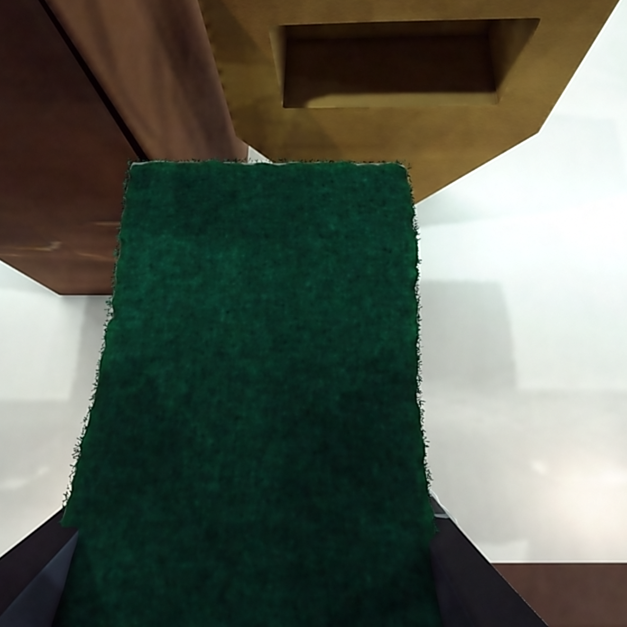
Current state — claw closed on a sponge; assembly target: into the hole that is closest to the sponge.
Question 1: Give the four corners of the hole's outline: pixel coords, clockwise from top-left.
[268, 24], [541, 17], [500, 105], [279, 108]
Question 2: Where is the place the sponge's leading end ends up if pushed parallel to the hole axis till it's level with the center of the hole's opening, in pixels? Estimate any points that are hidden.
[279, 73]
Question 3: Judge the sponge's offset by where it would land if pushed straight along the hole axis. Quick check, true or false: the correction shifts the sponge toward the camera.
True
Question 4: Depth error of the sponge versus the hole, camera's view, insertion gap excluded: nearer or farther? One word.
farther
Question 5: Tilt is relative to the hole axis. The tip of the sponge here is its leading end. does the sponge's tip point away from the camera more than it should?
yes
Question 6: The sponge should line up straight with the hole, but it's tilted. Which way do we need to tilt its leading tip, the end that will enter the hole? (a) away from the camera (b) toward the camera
b
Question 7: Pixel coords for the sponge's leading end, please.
[271, 191]
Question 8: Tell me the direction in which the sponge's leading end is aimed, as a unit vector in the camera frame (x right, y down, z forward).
[0.02, -0.91, 0.41]
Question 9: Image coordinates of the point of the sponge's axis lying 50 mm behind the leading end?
[261, 372]
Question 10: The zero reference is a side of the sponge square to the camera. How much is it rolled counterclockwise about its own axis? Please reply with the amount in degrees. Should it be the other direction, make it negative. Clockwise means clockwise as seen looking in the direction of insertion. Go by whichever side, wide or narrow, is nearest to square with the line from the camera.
6
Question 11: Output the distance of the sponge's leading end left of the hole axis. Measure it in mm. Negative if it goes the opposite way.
34.1
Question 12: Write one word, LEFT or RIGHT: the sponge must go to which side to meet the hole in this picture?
RIGHT
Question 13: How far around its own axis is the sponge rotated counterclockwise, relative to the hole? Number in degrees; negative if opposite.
-3
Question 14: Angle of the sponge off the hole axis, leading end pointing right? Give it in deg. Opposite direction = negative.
-1
